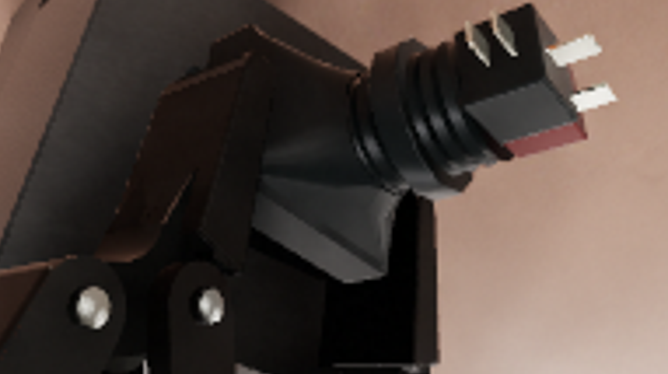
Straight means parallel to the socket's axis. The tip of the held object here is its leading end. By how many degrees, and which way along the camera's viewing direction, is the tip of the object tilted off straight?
14° toward the camera
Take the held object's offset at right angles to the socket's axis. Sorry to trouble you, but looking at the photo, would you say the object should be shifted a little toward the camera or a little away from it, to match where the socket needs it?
away
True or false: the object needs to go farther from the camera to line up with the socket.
True
